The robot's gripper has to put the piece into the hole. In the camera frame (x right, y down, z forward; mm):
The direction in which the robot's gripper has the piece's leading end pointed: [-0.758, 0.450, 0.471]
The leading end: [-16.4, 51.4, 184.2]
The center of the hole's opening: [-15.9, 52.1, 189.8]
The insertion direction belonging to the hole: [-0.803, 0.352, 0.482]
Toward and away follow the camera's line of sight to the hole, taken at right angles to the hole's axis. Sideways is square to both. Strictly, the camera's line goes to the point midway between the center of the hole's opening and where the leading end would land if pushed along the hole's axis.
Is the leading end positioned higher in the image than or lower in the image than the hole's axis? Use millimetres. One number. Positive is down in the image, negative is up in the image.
0.6
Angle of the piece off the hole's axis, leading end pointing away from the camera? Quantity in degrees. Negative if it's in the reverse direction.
1
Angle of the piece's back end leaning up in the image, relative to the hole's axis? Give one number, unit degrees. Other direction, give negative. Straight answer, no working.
6
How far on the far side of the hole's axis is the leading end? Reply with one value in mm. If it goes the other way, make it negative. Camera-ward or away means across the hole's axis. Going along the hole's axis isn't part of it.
-5.1
